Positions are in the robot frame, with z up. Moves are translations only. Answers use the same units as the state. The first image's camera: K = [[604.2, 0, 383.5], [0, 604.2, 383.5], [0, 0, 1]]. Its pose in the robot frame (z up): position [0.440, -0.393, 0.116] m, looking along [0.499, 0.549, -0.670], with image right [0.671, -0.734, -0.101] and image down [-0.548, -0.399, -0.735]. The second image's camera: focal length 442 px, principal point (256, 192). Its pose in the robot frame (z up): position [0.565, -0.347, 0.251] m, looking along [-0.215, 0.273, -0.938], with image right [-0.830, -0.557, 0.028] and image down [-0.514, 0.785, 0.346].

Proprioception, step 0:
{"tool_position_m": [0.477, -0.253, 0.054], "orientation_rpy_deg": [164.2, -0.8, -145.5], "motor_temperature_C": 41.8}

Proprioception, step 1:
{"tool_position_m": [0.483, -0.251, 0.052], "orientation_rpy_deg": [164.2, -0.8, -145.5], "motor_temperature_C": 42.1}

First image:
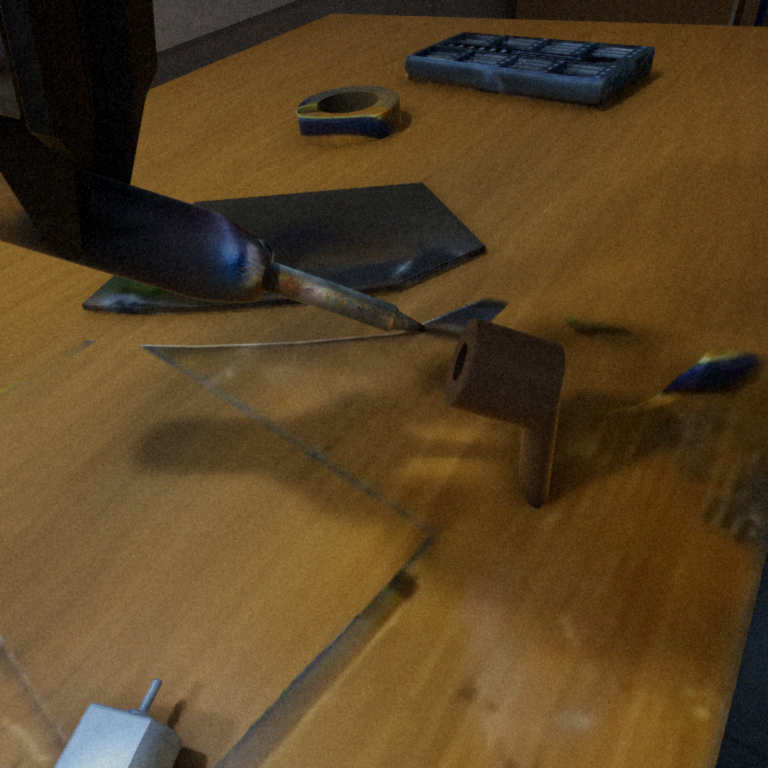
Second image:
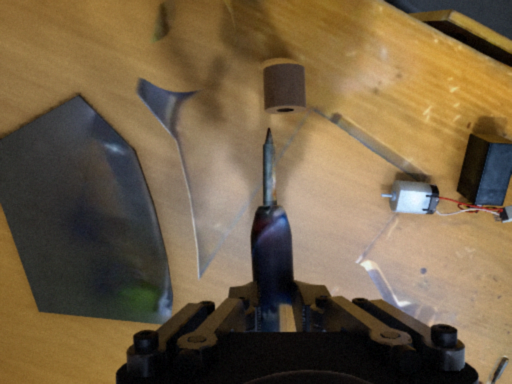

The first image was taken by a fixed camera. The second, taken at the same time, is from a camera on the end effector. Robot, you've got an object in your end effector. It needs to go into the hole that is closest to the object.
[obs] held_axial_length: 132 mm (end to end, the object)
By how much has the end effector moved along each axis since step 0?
[0.006, 0.002, -0.002]
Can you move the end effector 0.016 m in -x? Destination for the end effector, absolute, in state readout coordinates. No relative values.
[0.467, -0.251, 0.052]
